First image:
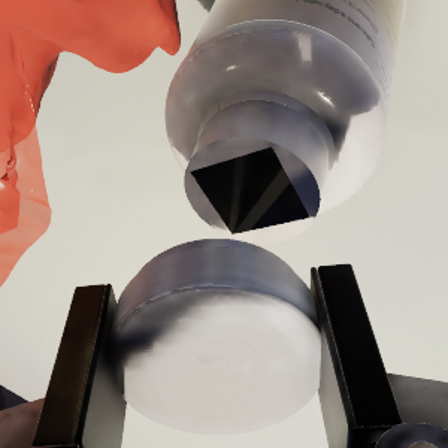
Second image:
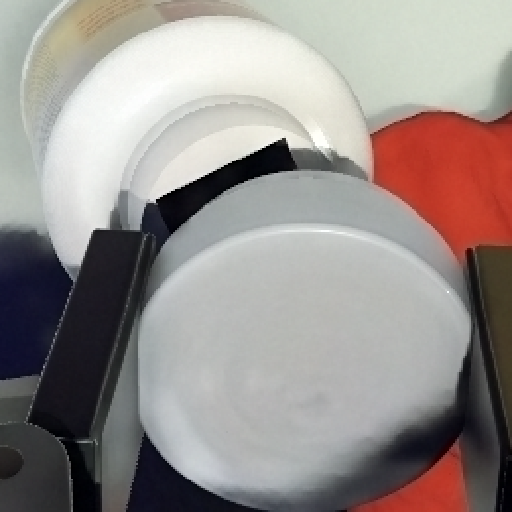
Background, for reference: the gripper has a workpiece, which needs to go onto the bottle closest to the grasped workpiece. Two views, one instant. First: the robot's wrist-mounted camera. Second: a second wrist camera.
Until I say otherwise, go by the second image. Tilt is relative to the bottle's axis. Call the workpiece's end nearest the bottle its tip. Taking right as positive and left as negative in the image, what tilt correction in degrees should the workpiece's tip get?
-16°
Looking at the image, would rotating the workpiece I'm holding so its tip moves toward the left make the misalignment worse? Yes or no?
No
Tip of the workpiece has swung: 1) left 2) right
2
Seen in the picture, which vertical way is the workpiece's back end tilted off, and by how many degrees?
Down, 10°
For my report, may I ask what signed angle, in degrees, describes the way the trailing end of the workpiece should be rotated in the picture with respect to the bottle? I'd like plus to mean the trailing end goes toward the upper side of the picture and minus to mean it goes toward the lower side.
+10°
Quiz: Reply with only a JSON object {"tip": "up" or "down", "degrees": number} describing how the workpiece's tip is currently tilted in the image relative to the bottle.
{"tip": "up", "degrees": 10}
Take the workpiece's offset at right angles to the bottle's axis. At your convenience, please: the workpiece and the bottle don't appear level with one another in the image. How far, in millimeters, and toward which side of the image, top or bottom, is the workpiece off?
Toward the top, 2 mm
